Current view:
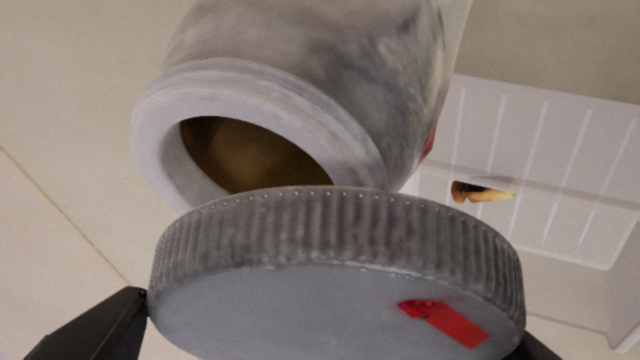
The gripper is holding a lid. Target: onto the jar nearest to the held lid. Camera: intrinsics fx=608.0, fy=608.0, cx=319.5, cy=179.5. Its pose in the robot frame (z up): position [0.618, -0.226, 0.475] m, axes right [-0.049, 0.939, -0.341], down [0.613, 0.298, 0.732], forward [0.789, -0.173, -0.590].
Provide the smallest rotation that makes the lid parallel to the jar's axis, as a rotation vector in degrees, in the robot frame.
[17, -6, 0]
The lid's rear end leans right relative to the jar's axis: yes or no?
Yes
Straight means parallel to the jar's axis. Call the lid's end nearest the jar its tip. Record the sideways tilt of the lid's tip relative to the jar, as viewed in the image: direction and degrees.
Left, 18°
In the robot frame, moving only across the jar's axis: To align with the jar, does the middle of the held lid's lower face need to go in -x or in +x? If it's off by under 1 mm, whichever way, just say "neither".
+x
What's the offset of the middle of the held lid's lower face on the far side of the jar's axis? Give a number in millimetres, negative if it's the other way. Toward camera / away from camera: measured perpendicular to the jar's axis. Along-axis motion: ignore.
-9
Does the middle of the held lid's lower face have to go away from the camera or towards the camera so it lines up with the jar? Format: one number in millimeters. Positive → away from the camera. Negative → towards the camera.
+9
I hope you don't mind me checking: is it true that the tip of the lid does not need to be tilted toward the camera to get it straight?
Yes
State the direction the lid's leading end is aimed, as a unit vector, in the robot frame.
[-0.10, -0.29, -0.95]
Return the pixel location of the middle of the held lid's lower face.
[335, 276]
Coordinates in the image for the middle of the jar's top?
[245, 191]
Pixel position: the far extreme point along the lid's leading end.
[295, 328]
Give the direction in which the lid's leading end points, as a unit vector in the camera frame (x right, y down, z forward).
[0.06, -0.85, 0.53]
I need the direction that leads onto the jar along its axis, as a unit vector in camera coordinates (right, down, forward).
[0.34, -0.73, 0.59]
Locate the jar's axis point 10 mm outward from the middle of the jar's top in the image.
[219, 238]
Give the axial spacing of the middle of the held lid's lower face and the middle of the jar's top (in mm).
12 mm
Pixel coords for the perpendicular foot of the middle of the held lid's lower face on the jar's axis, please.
[213, 249]
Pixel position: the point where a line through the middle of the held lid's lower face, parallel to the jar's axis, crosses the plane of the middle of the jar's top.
[361, 211]
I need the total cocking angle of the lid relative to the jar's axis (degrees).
18°
